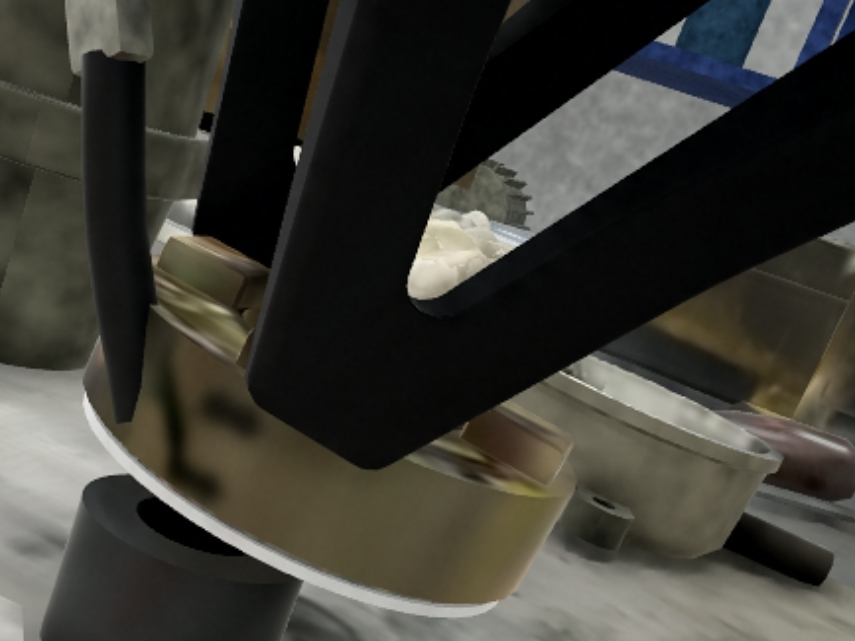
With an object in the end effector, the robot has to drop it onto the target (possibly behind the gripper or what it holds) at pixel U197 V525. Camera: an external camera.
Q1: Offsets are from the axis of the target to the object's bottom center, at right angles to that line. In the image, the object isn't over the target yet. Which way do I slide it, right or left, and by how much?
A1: Left, 9 mm
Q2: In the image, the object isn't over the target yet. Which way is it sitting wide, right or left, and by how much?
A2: Right, 9 mm
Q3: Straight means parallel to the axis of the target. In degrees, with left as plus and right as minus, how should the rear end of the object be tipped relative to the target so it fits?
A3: +6.1°
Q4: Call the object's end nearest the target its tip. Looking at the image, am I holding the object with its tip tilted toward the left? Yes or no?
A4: Yes
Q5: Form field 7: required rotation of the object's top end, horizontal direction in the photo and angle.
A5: Left, 6.1°
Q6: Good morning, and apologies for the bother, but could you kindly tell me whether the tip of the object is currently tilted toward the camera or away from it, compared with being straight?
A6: Away
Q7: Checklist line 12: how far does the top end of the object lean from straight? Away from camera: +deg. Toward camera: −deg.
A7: -1.7°
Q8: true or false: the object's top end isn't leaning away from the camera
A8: true
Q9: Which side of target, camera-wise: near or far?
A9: Far.
